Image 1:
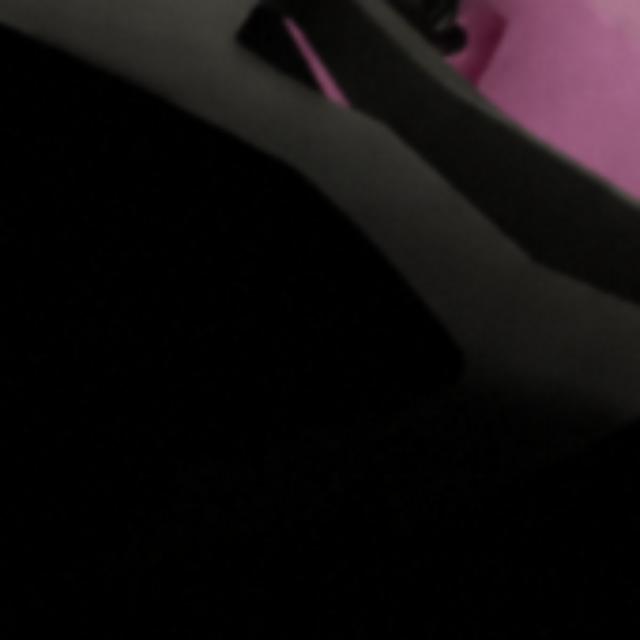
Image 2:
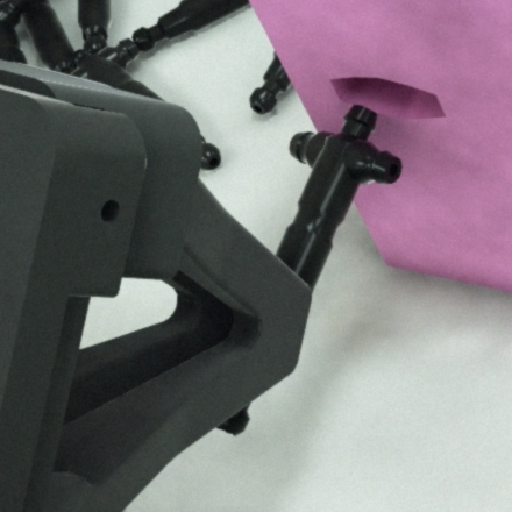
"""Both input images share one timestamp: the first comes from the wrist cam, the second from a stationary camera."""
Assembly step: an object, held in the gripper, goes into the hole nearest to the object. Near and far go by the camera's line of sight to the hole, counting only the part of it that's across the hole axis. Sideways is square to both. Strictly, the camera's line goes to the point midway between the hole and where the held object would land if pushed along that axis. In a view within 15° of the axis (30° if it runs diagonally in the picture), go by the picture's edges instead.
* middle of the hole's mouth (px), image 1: (453, 65)
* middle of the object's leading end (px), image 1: (455, 40)
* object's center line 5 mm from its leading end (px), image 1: (434, 32)
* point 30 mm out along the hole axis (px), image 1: (340, 97)
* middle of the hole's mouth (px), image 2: (386, 97)
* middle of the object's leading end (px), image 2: (365, 110)
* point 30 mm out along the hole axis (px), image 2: (293, 229)
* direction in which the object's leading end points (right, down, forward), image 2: [0.38, -0.90, 0.20]
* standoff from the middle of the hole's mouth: 2.1 mm
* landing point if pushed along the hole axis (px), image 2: (371, 101)
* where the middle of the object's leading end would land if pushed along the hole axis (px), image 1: (461, 38)
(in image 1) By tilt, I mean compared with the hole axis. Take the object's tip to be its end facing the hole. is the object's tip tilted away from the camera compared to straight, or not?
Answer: no
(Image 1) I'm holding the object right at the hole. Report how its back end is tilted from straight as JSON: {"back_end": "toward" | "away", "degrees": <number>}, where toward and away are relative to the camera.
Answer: {"back_end": "away", "degrees": 9}
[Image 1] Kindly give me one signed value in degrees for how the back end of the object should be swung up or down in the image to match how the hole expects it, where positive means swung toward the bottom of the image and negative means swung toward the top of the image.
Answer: +19°
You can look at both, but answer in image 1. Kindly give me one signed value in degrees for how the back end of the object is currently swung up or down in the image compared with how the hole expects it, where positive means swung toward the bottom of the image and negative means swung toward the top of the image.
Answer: -19°
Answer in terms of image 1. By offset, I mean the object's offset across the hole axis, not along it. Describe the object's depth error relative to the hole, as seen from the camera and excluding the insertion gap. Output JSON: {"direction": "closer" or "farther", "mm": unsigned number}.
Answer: {"direction": "closer", "mm": 2.3}
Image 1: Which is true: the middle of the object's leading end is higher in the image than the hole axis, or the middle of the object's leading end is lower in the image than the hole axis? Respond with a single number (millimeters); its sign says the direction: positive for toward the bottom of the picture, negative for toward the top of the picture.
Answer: -3.5
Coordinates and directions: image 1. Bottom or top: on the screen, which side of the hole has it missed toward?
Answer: top
